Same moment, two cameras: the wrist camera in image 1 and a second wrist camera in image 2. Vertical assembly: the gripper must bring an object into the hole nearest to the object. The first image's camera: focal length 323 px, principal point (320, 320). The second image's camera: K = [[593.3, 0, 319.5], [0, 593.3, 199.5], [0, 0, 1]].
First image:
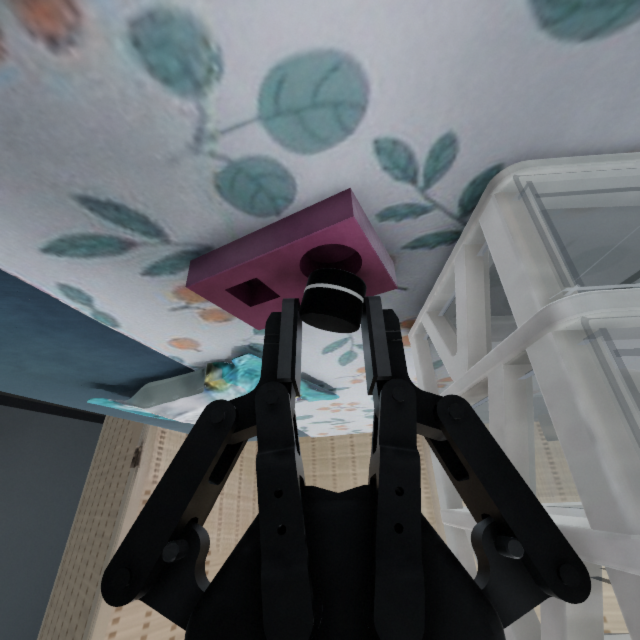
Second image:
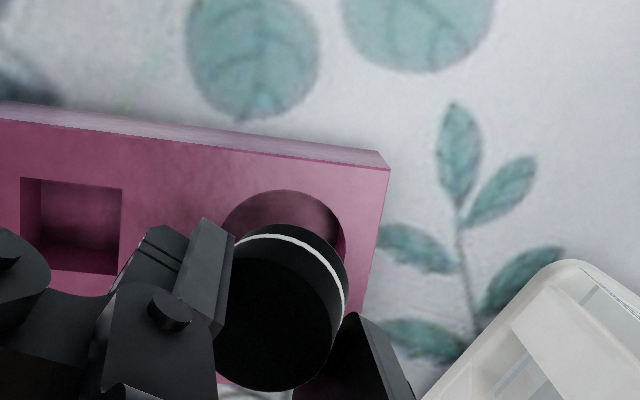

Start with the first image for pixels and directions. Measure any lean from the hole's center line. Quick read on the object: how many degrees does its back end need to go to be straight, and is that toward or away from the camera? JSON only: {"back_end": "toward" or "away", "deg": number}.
{"back_end": "toward", "deg": 10}

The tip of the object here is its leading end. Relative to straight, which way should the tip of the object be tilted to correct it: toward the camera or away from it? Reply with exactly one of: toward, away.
away

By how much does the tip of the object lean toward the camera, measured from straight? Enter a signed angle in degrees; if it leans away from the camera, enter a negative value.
10°

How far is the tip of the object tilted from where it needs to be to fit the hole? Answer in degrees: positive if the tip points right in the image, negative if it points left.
+16°

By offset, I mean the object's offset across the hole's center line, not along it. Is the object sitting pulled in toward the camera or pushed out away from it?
Pushed out away from the camera, 2.2 mm.

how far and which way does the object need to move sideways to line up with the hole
2.9 mm left

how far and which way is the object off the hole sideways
2.9 mm right

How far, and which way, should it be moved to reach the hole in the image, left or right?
2.9 mm left
